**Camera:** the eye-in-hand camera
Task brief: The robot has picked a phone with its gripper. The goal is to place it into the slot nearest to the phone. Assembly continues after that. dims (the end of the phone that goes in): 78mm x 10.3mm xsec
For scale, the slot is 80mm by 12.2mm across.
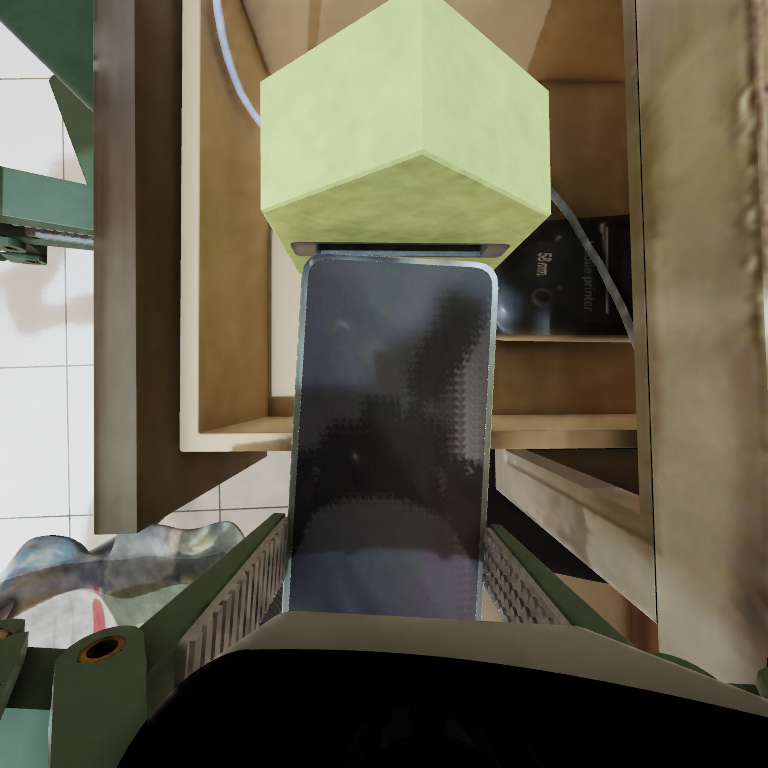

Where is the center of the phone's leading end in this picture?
[401, 260]

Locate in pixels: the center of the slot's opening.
[400, 250]

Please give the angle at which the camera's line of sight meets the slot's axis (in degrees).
66 degrees

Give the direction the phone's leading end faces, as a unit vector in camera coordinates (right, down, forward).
[0.05, -1.00, 0.01]

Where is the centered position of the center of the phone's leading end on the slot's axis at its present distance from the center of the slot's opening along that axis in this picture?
[401, 277]

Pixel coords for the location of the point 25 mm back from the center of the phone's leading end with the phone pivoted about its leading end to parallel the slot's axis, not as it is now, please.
[402, 321]

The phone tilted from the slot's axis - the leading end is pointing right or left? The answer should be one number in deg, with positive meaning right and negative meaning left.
4

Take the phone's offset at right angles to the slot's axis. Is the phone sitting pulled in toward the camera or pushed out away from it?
Pulled in toward the camera, 19.9 mm.
